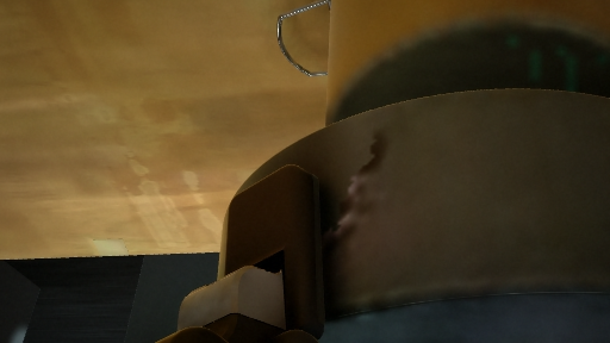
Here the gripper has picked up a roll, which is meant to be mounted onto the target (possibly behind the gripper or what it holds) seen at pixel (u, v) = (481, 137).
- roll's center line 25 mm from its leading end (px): (466, 323)
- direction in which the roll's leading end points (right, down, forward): [0.01, -0.82, 0.57]
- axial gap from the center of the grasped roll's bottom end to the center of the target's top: 22 mm
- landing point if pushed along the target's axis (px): (449, 184)
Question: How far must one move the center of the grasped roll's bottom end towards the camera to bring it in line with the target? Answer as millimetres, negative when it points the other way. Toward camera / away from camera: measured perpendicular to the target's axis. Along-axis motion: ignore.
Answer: 23
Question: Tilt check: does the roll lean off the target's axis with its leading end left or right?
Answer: left
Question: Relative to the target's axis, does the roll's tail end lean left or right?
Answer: right
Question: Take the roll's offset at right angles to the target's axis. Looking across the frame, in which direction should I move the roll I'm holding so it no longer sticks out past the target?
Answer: To the right.
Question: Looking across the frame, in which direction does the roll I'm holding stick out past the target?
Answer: To the left.
